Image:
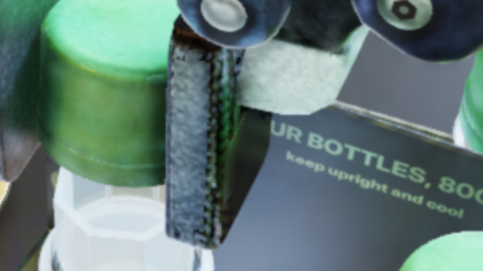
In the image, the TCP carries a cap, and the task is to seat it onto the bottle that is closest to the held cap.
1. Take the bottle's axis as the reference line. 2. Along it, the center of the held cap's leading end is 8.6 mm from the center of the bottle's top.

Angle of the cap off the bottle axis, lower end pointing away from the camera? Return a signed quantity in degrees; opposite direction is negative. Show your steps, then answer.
If it were straight, the cap would be seen about 44° from end-on
It's seen about 52° from end-on
Its top leans 52 - 44 = 8° away from the camera, so its lower end points towards the camera
Answer: -8

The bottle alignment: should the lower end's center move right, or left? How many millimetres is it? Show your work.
Lower end at (128, 128), bottle at (124, 186)
Gap along the axis ≈ 8.6 mm
Pushed straight on, it lands at (129, 170)
Its miss has a component of 4.1 px right
Scale that way ≈ 7.03 px/mm
Offset = 4.1 / 7.03 = 0.6 mm
Answer: left, 0.6 mm

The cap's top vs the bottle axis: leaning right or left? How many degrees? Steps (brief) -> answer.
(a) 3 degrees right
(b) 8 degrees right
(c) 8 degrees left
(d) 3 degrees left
Lower end at (128, 128)
10 mm back along its center line: (132, 69)
If it were straight, that would be at (128, 76)
The difference has a component of 4.3 px right
At about 7.5 px/mm, that's 4.3 / 7.5 = 0.6 mm
Its top leans asin(0.6 / 10) = 3° that way, so its lower end points left
Answer: a

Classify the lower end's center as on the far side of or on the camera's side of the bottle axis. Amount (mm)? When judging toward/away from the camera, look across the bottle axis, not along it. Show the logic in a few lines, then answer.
Lower end at (128, 128), bottle at (124, 186)
Gap along the axis ≈ 8.6 mm
Pushed straight on, it lands at (129, 170)
Its miss has a component of 16.3 px away from the camera
Scale that way ≈ 5.18 px/mm
Offset = 16.3 / 5.18 = 3.1 mm
Answer: far side, 3.1 mm
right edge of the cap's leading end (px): (222, 132)
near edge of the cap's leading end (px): (130, 188)
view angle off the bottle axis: 42 degrees
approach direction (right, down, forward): [0.08, 0.69, 0.72]
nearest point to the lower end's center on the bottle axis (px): (124, 144)
